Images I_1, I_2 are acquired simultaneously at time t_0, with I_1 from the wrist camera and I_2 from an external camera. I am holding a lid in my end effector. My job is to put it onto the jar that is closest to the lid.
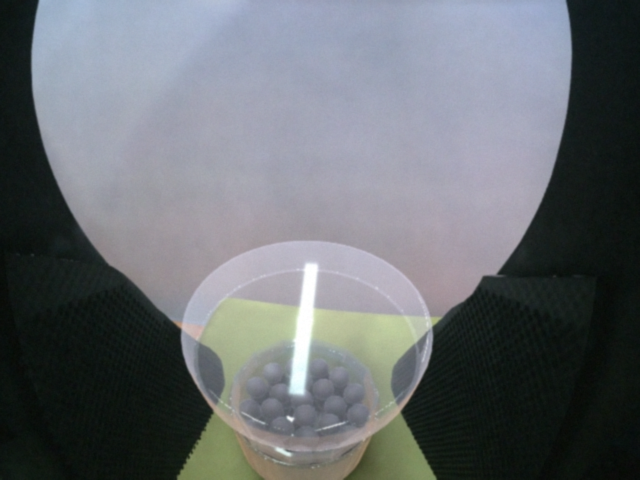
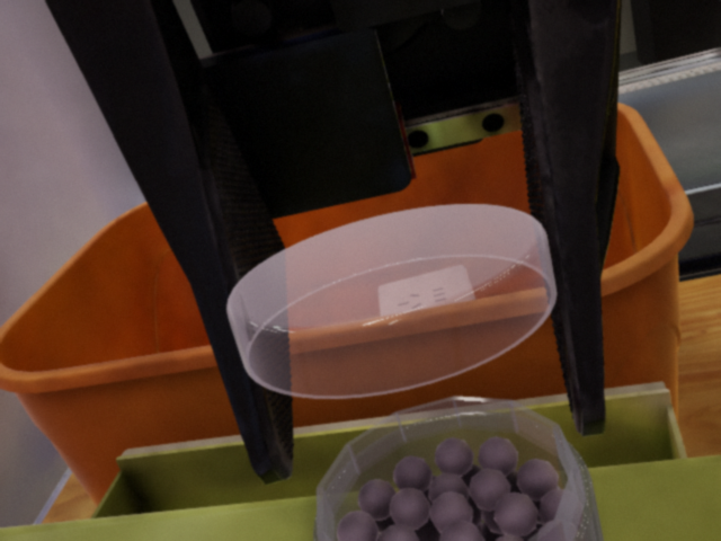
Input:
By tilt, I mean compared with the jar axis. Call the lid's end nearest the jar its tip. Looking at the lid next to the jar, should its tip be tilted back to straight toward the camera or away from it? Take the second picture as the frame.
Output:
Its tip should be tilted back away from the camera.
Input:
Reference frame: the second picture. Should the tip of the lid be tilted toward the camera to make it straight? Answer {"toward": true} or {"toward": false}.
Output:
{"toward": false}
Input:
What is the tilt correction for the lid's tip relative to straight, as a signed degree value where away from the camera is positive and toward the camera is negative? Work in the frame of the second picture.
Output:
+5.9°
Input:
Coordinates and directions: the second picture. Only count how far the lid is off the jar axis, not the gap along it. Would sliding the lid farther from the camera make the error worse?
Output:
Yes
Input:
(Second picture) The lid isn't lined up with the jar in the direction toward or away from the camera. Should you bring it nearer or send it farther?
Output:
Nearer
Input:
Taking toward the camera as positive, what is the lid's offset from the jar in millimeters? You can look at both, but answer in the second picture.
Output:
-7.0 mm
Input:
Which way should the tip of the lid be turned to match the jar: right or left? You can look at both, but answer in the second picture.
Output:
Right
